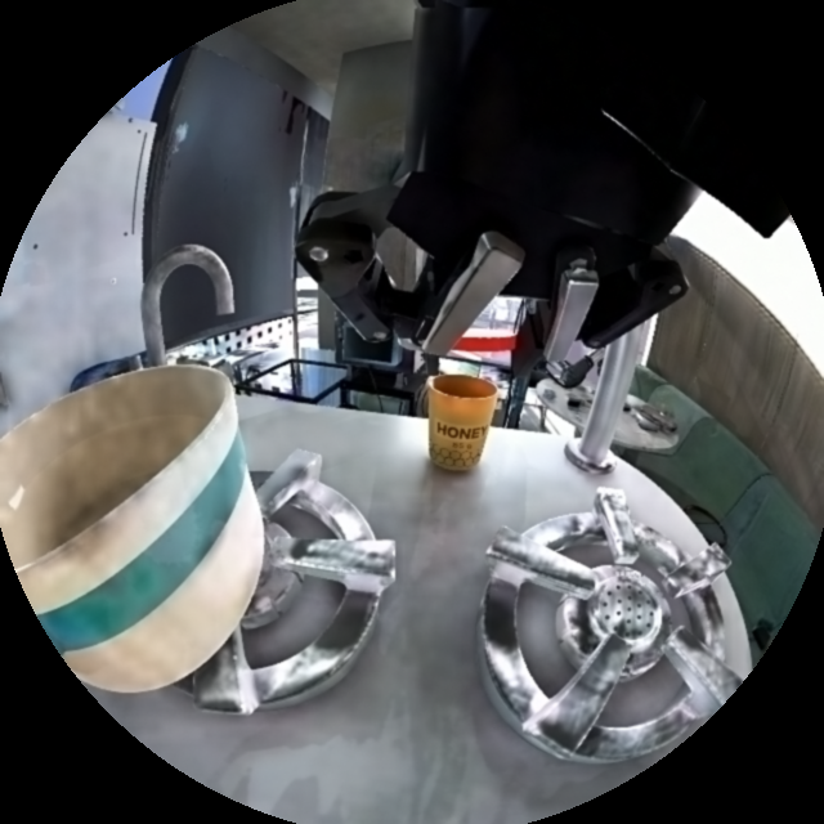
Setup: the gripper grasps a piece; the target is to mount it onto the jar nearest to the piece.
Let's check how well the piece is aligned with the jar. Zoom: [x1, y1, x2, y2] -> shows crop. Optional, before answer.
[390, 300, 530, 440]
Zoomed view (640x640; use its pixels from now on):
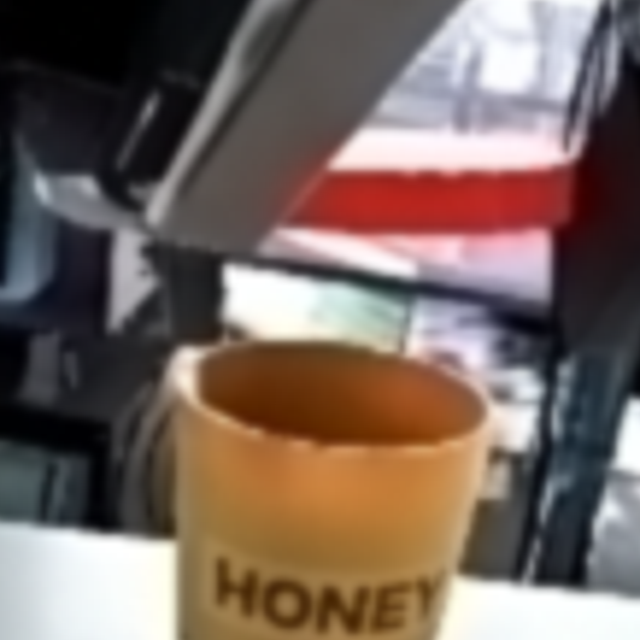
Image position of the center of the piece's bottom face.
(383, 205)
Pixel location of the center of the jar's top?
(336, 387)
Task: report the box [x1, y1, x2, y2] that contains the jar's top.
[172, 335, 498, 452]
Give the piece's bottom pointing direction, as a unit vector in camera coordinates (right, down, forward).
[0.03, 0.93, 0.37]
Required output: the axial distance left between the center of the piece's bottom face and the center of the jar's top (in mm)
26.2 mm
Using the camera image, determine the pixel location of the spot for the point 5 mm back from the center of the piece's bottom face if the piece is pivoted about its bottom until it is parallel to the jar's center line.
(388, 168)
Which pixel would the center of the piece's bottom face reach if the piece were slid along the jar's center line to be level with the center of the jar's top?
(360, 390)
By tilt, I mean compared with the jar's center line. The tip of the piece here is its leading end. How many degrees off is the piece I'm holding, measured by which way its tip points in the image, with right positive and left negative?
6°
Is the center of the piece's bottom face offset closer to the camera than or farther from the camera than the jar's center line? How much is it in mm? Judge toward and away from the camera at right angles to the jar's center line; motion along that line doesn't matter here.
Hard to tell from this view: somewhere between 3.0 mm closer and 8.0 mm farther. I'd look again from closer, or from another side.
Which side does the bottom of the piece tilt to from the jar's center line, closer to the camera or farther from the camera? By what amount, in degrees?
Closer, 3 degrees
